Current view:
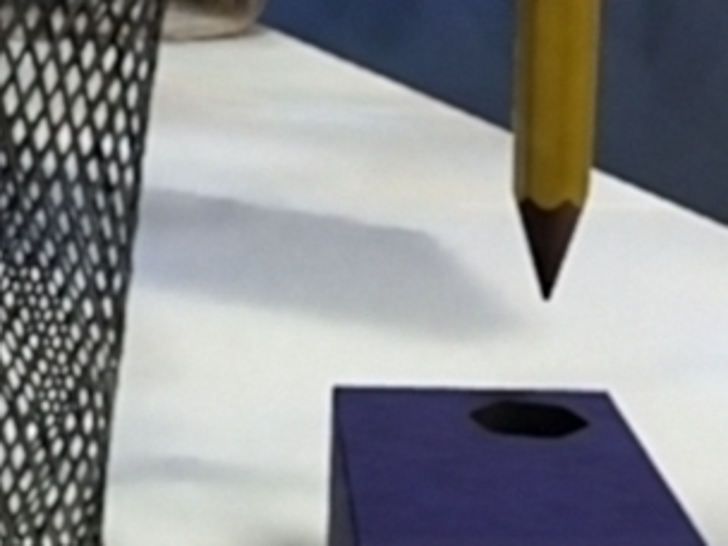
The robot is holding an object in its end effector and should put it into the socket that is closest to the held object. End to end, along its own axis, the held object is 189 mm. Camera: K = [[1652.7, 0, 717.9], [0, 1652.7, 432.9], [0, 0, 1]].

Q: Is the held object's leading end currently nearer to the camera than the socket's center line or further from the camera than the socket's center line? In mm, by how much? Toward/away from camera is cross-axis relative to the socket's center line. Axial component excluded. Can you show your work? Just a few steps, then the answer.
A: Leading end at [546, 301], socket at [528, 419]
Gap along the axis ≈ 12.1 mm
Pushed straight in, it lands at [538, 408]
Its miss has a component of 11.2 px further from the camera
Scale that way ≈ 2.85 px/mm
Offset = 11.2 / 2.85 = 3.9 mm
Answer: 3.9 mm further

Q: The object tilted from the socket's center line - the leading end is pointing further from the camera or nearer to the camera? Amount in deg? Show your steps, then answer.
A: If it were straight, the object would be seen about 76° from end-on
It's seen about 74° from end-on
Its rear end leans 76 - 74 = 2° nearer to the camera, so its leading end points further from the camera
Answer: 2° further
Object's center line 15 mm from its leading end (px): [551, 161]
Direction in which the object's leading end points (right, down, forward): [-0.08, 0.94, 0.34]
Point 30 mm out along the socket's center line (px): [548, 138]
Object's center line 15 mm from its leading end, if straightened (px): [556, 161]
